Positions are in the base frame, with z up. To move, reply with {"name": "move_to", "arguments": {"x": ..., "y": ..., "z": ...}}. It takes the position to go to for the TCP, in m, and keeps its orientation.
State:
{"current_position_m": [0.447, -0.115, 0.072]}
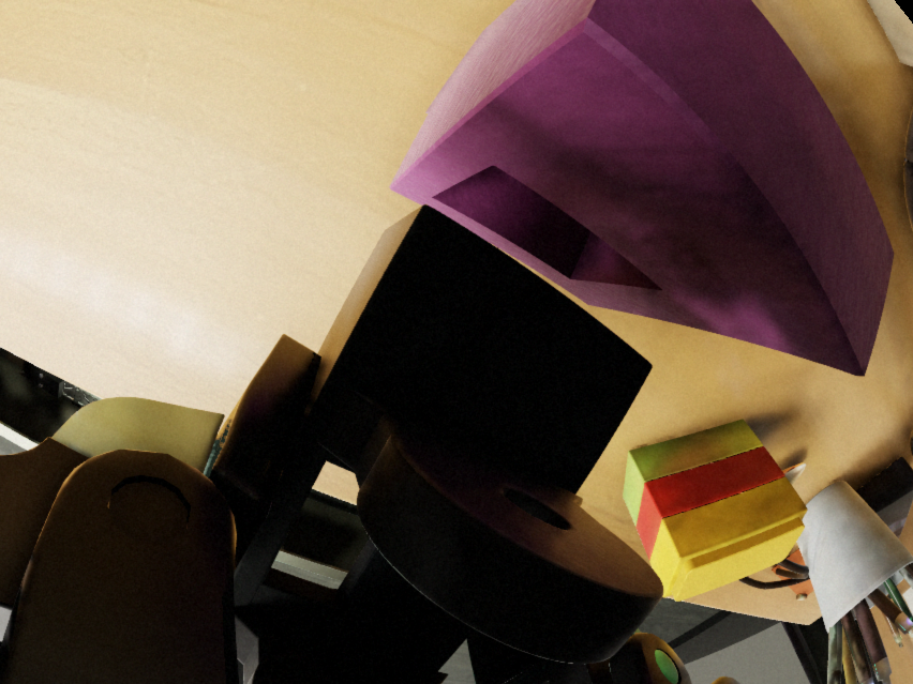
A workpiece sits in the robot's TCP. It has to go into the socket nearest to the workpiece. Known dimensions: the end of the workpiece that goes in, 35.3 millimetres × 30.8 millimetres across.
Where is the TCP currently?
[0.447, -0.115, 0.072]
